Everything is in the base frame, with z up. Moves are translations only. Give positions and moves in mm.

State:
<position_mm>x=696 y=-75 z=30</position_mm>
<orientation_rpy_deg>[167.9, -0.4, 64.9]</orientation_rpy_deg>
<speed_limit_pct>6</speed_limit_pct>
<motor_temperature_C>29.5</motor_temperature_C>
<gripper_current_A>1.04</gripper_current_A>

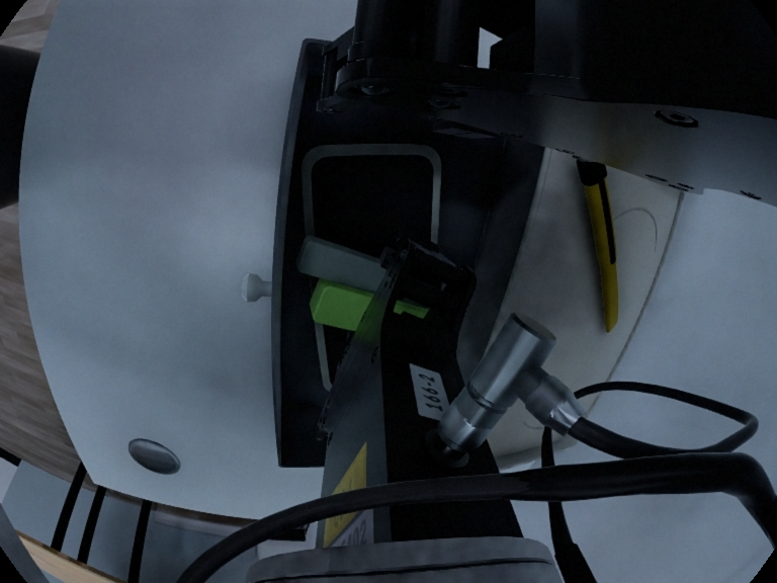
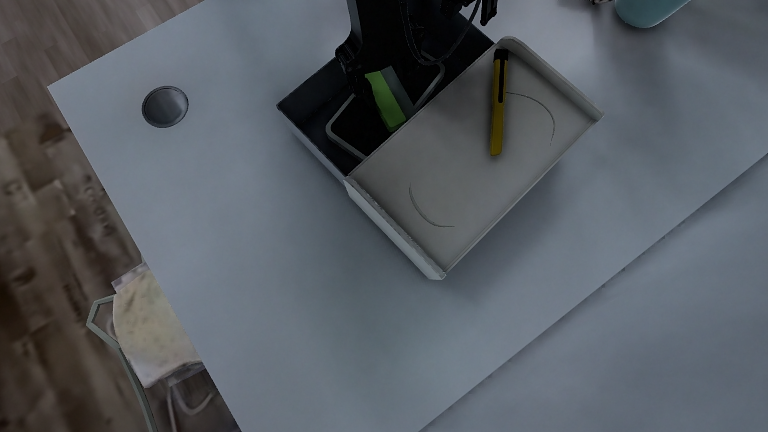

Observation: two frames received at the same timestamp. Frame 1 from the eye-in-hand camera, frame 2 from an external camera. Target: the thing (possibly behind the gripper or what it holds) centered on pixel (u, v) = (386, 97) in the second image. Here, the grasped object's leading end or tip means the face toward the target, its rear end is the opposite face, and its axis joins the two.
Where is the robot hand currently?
x=696 y=-75 z=30

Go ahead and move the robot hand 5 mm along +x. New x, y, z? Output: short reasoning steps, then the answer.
Now at x=696 y=-75 z=30
Move by x=5 y=0 z=0
x: 696 + 5 = 701
y: -75 + 0 = -75
z: 30 + 0 = 30
So: x=701 y=-75 z=30
